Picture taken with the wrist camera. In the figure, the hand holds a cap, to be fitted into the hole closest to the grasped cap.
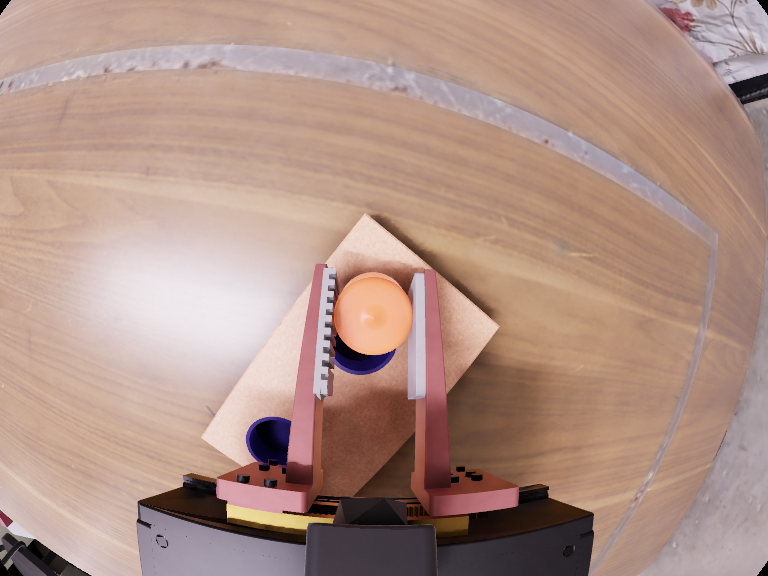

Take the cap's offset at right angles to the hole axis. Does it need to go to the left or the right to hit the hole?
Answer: left
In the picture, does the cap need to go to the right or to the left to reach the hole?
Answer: It needs to go to the left.
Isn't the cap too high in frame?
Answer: Yes
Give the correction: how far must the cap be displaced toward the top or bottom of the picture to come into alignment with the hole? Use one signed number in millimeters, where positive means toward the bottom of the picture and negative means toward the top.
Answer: +16 mm
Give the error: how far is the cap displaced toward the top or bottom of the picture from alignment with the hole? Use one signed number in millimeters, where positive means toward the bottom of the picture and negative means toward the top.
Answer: -16 mm
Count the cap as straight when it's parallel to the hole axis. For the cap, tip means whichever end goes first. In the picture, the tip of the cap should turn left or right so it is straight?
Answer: left
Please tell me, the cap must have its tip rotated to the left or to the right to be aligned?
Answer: To the left.
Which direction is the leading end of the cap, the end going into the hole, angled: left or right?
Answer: right
